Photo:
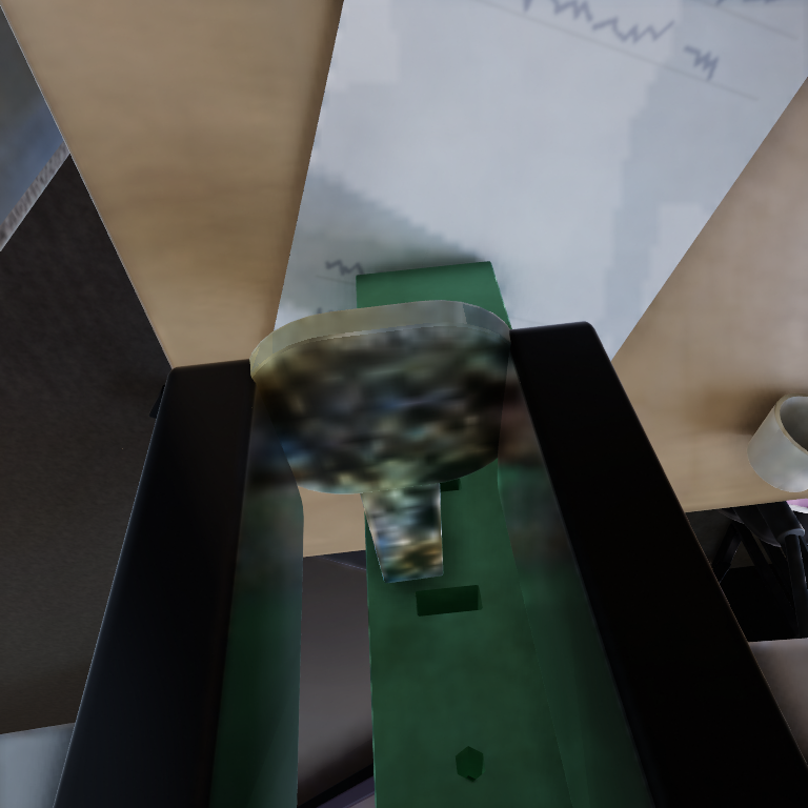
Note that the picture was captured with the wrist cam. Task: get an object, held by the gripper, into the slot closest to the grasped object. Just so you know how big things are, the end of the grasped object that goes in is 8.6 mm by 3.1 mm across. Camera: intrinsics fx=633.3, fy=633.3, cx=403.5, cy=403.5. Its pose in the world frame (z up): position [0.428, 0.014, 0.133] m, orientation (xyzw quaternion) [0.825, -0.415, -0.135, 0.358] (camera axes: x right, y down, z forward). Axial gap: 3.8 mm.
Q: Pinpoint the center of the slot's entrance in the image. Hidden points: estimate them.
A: (448, 600)

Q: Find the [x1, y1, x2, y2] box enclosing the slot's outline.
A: [414, 584, 483, 616]

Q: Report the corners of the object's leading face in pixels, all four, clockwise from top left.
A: (382, 563), (440, 555), (443, 576), (384, 583)

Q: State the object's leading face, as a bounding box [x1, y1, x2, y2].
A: [382, 555, 443, 583]

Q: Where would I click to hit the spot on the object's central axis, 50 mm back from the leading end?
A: (382, 349)

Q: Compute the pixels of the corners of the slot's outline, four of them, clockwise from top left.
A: (414, 591), (478, 584), (483, 609), (417, 616)

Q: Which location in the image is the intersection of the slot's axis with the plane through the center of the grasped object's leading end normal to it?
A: (447, 587)

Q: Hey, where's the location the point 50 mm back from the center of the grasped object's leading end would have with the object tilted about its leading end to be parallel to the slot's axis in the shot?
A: (375, 273)

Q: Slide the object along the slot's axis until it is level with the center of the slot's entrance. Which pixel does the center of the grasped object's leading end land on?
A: (414, 582)

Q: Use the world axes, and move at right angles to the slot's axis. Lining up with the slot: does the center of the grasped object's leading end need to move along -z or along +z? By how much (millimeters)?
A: +z, 3 mm

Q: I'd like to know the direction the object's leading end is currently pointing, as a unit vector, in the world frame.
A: [-0.72, -0.67, -0.19]

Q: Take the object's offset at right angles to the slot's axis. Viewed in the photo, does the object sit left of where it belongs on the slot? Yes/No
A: Yes

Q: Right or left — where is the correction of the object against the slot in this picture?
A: Right

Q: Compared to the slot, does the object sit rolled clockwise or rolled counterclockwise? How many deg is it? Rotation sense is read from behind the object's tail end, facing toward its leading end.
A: counterclockwise, 1.6°

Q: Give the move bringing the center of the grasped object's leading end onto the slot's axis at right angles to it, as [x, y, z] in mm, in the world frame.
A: [3.1, -3.4, 3.4]

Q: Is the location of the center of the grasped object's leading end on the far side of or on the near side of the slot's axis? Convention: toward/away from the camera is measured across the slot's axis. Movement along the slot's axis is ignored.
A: far side

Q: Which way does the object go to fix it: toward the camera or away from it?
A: Toward the camera, 3 mm.

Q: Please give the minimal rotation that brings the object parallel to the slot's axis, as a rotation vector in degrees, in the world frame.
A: [-7, 8, 0]

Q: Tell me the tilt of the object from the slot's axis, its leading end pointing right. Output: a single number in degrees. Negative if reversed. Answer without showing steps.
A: -0.3

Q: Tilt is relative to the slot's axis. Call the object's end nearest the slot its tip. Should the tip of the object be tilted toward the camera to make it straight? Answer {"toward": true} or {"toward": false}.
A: {"toward": true}

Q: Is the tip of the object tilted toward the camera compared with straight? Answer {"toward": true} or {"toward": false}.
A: {"toward": false}

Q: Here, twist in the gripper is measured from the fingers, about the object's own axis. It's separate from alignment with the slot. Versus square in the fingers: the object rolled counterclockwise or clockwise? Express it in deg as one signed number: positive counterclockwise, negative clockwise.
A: 0.9
